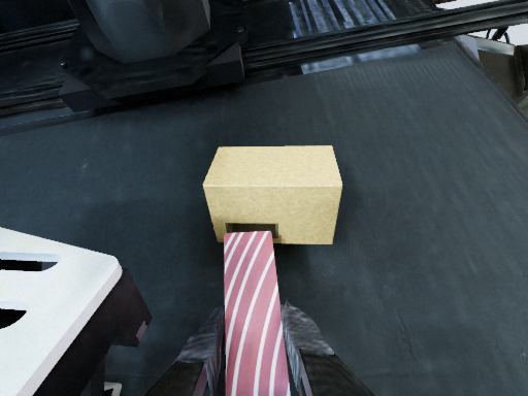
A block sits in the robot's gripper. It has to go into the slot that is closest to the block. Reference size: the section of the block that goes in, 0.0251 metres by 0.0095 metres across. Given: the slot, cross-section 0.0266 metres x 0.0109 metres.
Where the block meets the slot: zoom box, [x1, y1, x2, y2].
[140, 166, 370, 396]
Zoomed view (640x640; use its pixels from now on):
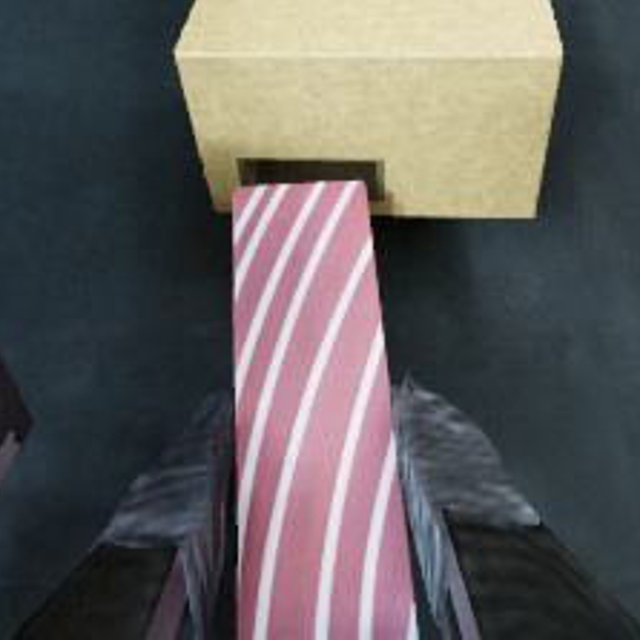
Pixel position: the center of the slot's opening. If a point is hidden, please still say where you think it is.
(311, 179)
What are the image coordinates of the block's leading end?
(299, 192)
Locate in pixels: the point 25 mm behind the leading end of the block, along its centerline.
(308, 320)
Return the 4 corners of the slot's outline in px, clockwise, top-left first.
(243, 159), (376, 161), (377, 199), (250, 196)
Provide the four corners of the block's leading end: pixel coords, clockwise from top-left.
(232, 185), (364, 176), (362, 198), (237, 207)
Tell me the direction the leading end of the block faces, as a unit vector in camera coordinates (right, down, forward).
[-0.09, -0.81, 0.57]
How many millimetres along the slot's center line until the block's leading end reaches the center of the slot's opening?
6 mm
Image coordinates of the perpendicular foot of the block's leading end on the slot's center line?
(308, 200)
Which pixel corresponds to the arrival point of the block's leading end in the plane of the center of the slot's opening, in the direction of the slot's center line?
(303, 171)
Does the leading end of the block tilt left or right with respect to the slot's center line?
Left
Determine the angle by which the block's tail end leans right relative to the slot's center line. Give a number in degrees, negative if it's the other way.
+11
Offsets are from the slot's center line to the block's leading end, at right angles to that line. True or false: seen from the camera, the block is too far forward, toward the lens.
True
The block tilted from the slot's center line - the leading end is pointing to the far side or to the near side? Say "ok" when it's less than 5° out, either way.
Near side
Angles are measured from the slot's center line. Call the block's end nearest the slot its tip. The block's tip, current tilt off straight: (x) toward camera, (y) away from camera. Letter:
x
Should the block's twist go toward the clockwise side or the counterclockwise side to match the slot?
counterclockwise
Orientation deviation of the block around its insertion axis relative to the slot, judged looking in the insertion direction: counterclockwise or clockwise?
clockwise
